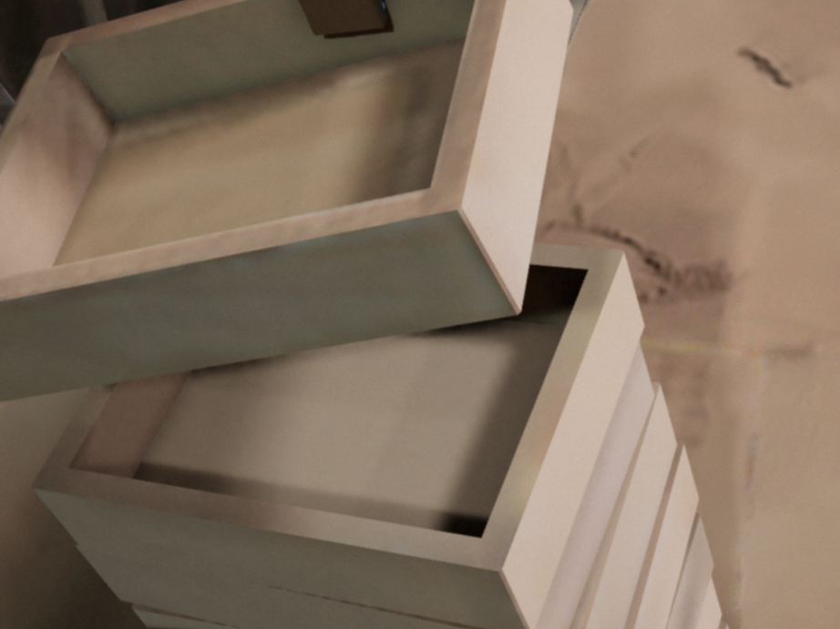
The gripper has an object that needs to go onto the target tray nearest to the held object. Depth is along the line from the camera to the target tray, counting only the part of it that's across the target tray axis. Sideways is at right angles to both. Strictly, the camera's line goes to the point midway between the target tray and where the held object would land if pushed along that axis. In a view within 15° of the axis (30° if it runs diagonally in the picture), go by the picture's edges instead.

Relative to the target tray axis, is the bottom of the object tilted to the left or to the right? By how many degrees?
right, 6.3°

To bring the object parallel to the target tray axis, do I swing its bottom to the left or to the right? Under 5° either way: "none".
left

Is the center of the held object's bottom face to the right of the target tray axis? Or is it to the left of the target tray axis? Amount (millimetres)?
right, 12 mm

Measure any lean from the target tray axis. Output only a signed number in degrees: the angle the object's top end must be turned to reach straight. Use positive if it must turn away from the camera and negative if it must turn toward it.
-5.3

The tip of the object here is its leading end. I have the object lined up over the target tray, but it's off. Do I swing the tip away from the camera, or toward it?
Away from the camera.

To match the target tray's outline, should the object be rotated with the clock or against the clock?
with
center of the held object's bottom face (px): (284, 205)
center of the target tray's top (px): (326, 369)
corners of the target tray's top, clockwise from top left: (193, 214), (626, 249), (501, 573), (28, 488)
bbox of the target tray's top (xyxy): [28, 214, 626, 573]
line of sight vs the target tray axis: 44.7°
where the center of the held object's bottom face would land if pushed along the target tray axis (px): (358, 354)
